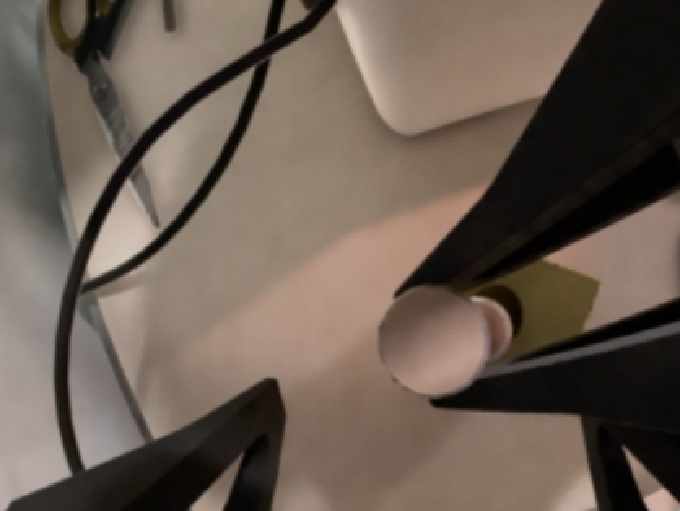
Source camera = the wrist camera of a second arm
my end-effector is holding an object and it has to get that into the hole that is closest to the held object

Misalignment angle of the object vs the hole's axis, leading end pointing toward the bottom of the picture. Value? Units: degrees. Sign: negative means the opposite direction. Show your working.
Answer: Leading end at [478, 331]
50 mm back along its center line: [434, 341]
If it were straight, that would be at [436, 345]
The difference has a component of 4.2 px toward the top of the picture
At about 6.11 px/mm, that's 4.2 / 6.11 = 0.7 mm
Its back end leans asin(0.7 / 50) = 1° that way, so its leading end points toward the bottom of the picture
=> 1

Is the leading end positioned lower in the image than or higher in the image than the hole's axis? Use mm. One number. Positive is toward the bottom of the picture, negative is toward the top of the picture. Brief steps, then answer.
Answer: Leading end at [478, 331], hole at [487, 315]
Gap along the axis ≈ 11.6 mm
Pushed straight in, it lands at [483, 329]
Its miss has a component of 14.2 px toward the bottom of the picture
Scale that way ≈ 3.43 px/mm
Offset = 14.2 / 3.43 = 4.1 mm
=> 4.1

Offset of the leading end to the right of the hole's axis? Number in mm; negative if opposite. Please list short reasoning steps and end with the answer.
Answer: Leading end at [478, 331], hole at [487, 315]
Gap along the axis ≈ 11.6 mm
Pushed straight in, it lands at [483, 329]
Its miss has a component of 3.9 px left
Scale that way ≈ 3.4 px/mm
Offset = 3.9 / 3.4 = 1.1 mm
=> -1.1

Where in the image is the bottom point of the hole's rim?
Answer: [487, 350]

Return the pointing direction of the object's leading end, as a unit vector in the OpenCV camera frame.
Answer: [0.27, 0.13, 0.95]

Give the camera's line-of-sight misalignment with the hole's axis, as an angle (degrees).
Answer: 7

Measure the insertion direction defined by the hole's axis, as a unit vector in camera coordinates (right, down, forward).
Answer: [0.27, 0.12, 0.96]
